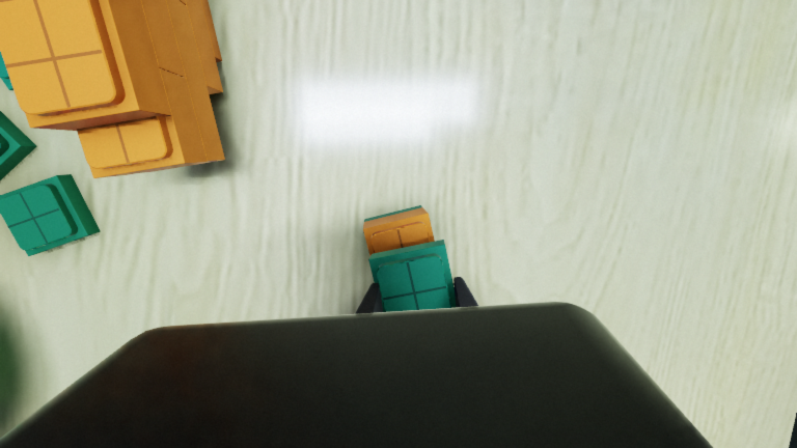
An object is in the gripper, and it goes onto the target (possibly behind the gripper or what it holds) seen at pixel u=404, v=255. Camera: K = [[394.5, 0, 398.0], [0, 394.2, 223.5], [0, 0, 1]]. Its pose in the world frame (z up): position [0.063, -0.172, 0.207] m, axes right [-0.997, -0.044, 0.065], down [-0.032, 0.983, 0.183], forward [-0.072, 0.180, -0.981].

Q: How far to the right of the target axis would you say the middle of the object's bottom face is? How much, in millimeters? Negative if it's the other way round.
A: 1.1
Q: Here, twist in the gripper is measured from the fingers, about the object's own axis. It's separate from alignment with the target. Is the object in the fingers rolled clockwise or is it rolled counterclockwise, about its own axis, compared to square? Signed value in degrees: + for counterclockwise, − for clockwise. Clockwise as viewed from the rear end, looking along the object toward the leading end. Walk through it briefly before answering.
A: Across its leading end, its midline runs from [379, 288] to [451, 274]
Square in the fingers, that would run from [379, 284] to [451, 279]
So it's rolled about 7° counterclockwise
Answer: 7
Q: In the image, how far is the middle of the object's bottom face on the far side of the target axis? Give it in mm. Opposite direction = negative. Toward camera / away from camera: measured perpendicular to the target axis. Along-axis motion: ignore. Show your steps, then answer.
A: Leading end at [415, 281], target at [404, 255]
Gap along the axis ≈ 15.0 mm
Pushed straight on, it lands at [411, 271]
Its miss has a component of 17.0 px to the far side
Scale that way ≈ 2.05 px/mm
Offset = 17.0 / 2.05 = 8.3 mm
Answer: 8.3
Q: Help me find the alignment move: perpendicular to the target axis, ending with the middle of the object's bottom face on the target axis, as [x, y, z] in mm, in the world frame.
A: [3.9, -7.4, 0.0]
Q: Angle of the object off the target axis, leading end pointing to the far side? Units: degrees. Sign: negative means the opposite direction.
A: 3
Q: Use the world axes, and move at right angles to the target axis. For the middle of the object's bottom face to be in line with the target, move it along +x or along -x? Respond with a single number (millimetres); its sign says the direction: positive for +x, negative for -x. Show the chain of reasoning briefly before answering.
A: Move right ≈ -1.1 mm, along [-0.94, -0.34, 0.00]
Move to the far side ≈ -8.3 mm, along [-0.34, 0.94, 0.00]
x: -1.1 × -0.94 + -8.3 × -0.34 = 3.9 mm
Answer: 3.9
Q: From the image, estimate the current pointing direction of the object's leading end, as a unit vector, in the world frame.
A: [-0.13, 0.00, -0.99]
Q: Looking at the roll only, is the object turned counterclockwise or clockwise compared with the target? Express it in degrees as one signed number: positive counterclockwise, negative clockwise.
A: -1
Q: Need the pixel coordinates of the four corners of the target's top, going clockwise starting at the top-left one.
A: [369, 235], [426, 221], [438, 275], [383, 289]
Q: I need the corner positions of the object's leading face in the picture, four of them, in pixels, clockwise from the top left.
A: [371, 253], [443, 239], [458, 308], [387, 321]
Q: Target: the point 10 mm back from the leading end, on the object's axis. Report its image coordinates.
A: [414, 289]
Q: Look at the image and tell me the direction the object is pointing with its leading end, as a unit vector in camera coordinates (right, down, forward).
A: [0.06, -0.18, 0.98]
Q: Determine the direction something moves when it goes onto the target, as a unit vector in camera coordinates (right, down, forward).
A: [-0.07, -0.18, 0.98]
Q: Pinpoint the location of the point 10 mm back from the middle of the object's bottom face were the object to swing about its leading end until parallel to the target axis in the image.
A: [417, 289]
